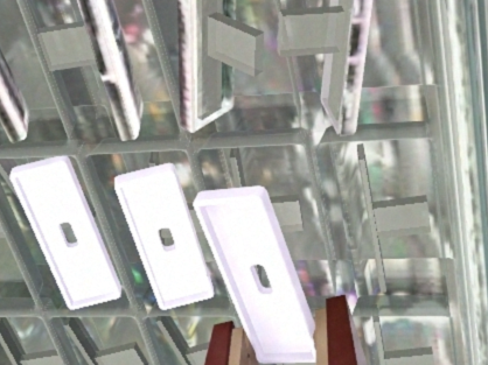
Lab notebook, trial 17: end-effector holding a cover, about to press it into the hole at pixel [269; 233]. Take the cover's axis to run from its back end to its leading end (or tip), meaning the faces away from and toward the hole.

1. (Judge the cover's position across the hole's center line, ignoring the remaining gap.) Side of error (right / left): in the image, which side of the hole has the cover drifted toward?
Right

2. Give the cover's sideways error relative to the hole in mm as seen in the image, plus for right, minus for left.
+1.1 mm

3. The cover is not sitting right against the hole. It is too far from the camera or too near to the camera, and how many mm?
Too near to the camera, by 12.1 mm.

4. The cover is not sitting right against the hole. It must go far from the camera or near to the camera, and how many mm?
Far from the camera, by 12.1 mm.

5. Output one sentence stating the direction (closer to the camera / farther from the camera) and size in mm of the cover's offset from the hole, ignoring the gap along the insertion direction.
The cover is 12.1 mm closer to the camera.

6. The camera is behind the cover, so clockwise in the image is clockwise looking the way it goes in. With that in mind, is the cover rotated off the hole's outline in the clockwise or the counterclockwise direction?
It's rotated off in the counterclockwise direction.

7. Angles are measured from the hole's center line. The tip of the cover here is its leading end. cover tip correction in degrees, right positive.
-4

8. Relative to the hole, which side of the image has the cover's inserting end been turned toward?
Right
